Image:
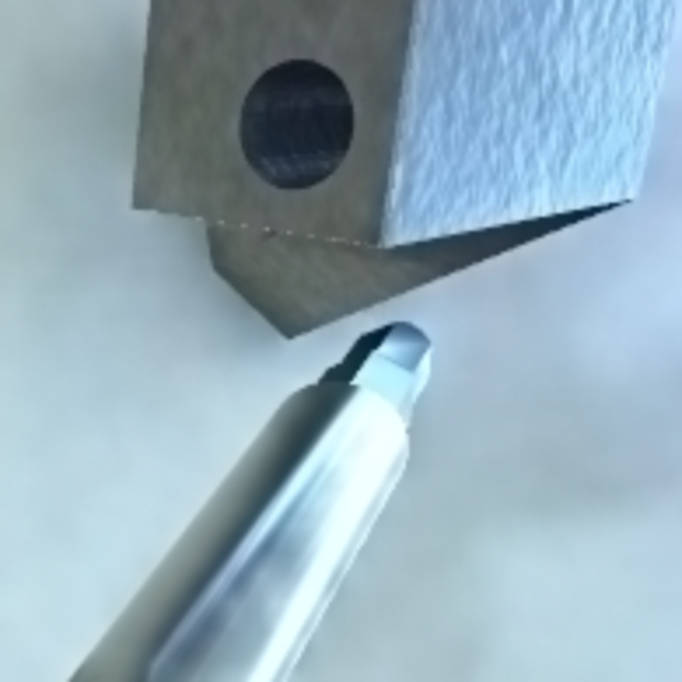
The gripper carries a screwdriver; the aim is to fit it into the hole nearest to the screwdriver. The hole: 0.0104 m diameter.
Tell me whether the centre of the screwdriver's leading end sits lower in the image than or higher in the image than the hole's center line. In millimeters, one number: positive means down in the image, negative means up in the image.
18
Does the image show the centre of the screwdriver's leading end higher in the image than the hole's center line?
No
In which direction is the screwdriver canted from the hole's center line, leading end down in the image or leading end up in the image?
Up
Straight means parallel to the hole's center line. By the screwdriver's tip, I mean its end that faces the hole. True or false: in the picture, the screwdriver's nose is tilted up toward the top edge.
True
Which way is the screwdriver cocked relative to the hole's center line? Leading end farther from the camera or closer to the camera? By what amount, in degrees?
Farther, 15 degrees
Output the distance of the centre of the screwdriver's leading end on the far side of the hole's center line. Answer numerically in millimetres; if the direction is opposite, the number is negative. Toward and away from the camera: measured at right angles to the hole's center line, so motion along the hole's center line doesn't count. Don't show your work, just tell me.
-7
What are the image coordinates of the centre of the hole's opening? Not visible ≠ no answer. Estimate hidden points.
(294, 125)
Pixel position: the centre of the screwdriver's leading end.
(408, 334)
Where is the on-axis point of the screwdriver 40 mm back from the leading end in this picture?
(256, 564)
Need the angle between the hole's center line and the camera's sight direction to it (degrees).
33 degrees
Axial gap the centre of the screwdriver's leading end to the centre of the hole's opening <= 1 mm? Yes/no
Yes
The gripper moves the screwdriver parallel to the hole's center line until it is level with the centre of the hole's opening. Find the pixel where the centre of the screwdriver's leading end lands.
(411, 334)
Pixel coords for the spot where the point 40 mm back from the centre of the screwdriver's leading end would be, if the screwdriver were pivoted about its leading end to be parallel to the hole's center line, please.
(68, 424)
